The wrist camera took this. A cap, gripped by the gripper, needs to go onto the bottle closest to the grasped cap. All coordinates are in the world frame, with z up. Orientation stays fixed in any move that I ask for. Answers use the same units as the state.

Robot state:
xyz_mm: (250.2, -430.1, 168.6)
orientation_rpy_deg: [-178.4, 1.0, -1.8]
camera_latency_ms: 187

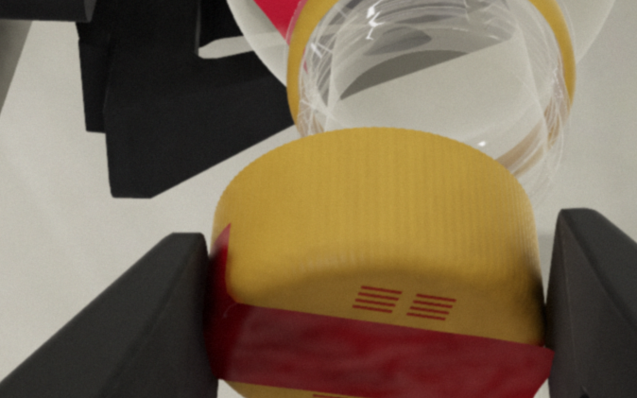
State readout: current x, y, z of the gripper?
(250.2, -430.1, 168.6)
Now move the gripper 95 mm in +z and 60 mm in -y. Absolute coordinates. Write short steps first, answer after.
Now at (250.2, -430.1, 168.6)
Move by (0.0, -60.0, 95.0)
x: 250.2 + 0.0 = 250.2
y: -430.1 - 60.0 = -490.1
z: 168.6 + 95.0 = 263.6
So: (250.2, -490.1, 263.6)
